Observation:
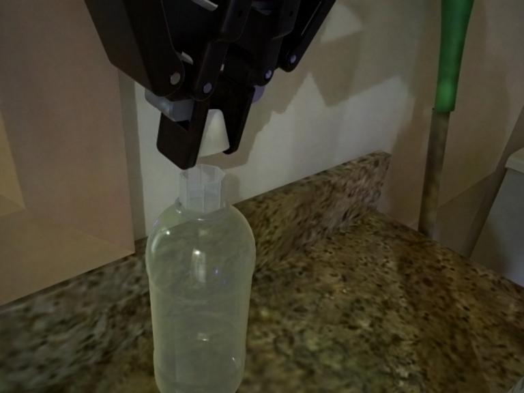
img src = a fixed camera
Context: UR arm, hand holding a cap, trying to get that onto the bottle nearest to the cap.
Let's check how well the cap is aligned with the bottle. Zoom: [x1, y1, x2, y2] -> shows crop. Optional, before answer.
[160, 110, 260, 210]
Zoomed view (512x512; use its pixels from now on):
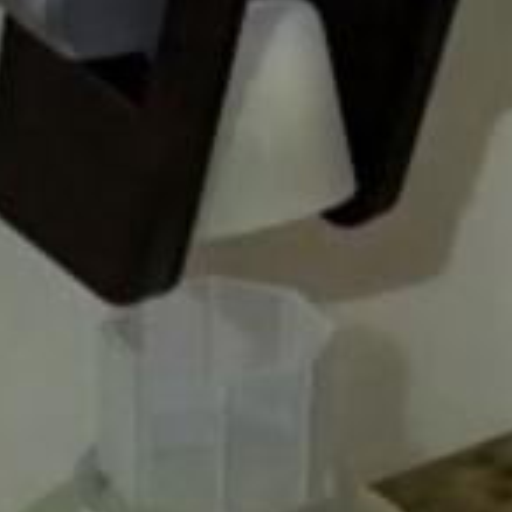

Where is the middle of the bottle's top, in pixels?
[218, 326]

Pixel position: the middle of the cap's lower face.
[215, 215]

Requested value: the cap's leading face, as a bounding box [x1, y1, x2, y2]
[71, 182, 356, 251]

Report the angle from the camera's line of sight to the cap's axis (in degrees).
81

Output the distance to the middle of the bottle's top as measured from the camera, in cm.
19.4 cm

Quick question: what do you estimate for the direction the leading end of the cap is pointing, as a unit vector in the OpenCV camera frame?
[0.16, 0.94, 0.29]

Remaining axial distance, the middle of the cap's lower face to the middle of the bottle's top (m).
0.0077 m

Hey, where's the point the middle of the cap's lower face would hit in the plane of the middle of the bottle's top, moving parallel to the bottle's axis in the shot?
[214, 286]

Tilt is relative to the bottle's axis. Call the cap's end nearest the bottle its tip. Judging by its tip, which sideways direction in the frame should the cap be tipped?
Left

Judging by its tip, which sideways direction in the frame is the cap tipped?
Right

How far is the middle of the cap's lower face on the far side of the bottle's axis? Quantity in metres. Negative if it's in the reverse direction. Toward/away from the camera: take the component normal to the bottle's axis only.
0.0088

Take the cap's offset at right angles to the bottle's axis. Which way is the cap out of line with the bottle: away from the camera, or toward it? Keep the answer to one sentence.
It is out of line away from the camera.

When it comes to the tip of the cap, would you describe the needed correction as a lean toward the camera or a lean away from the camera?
Away

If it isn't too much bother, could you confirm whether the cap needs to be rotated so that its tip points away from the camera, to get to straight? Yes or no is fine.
Yes

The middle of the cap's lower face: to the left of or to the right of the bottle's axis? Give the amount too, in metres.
0.0004 m left

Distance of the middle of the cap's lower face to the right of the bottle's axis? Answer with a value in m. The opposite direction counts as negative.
-0.0004

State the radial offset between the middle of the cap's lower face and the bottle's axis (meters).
0.0088
